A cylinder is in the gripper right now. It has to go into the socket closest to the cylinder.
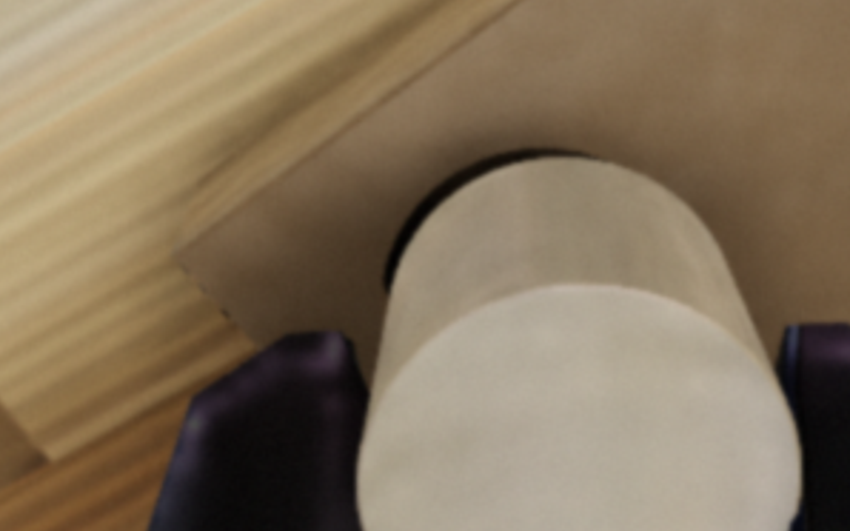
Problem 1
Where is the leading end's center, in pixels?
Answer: (564, 324)
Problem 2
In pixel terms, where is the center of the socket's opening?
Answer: (541, 303)
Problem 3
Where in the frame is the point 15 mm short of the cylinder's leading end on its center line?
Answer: (572, 399)
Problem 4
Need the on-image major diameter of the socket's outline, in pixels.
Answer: 315
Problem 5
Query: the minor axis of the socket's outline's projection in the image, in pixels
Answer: 295
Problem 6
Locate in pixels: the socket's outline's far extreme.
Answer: (591, 436)
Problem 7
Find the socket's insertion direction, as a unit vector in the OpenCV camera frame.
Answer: [-0.21, -0.40, 0.89]
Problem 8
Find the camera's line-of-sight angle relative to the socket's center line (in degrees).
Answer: 20
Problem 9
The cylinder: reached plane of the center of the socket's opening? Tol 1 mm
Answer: no
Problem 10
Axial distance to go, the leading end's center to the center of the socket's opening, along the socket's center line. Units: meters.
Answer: 0.0150 m
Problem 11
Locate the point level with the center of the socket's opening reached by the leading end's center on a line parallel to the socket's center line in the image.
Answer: (542, 268)
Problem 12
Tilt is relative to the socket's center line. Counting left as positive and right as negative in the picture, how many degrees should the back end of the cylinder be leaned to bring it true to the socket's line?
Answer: -5°
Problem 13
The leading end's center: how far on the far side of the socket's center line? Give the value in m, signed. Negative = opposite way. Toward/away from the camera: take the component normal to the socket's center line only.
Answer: -0.0031
